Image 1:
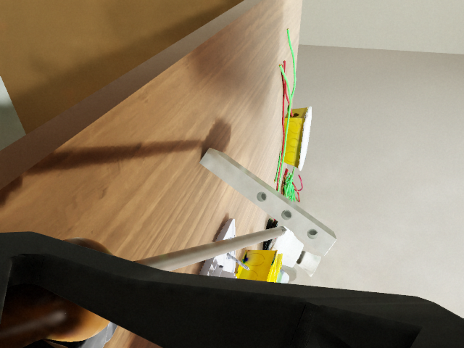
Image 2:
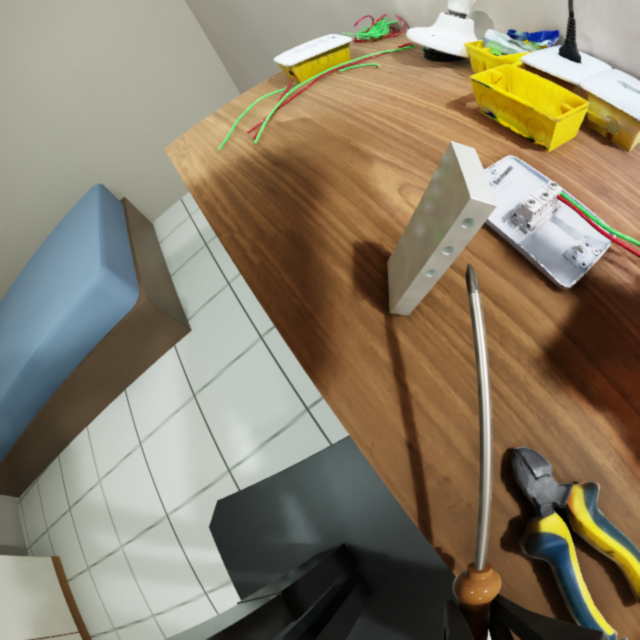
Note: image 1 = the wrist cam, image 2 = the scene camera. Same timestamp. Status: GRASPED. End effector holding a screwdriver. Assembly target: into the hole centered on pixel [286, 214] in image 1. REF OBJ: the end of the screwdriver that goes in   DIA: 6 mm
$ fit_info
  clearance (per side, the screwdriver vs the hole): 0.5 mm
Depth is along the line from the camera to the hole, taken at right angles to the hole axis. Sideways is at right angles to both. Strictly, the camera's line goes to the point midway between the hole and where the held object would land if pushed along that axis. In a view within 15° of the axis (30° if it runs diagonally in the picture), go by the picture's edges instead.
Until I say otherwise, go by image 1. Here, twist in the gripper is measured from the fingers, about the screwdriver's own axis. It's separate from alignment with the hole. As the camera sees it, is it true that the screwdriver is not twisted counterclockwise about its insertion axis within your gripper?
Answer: Yes
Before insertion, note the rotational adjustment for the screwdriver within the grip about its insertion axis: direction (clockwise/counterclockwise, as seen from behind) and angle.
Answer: Counterclockwise, 16°
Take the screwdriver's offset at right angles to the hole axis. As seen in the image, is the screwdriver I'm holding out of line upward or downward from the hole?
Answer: downward
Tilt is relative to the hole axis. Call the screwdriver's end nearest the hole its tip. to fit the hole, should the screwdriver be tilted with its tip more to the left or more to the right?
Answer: left
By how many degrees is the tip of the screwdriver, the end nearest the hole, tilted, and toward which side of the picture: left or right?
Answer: 13° to the right
